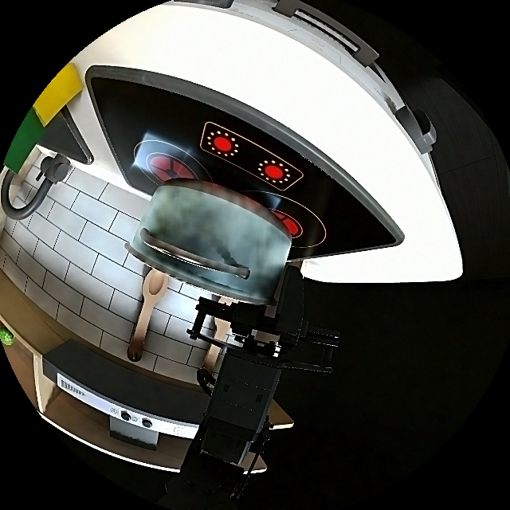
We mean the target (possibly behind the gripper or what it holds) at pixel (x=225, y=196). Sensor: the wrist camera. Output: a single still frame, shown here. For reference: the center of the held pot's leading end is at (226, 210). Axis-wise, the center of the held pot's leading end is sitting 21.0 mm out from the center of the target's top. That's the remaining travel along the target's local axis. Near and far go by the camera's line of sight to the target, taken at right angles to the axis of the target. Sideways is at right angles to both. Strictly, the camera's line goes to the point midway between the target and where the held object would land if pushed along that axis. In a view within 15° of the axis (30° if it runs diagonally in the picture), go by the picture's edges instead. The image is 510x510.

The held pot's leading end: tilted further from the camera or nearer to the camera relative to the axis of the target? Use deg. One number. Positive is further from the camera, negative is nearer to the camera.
-9
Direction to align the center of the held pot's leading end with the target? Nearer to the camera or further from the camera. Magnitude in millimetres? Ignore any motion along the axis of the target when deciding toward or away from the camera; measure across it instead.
22 mm further
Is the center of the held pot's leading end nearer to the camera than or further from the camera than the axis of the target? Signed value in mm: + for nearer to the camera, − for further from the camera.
22
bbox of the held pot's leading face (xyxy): [168, 176, 288, 235]
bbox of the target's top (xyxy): [88, 76, 398, 260]
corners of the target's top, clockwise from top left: (88, 76), (398, 242), (288, 260), (130, 185)
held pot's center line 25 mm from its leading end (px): (214, 239)
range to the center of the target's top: 17.5 cm
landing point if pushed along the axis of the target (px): (236, 189)
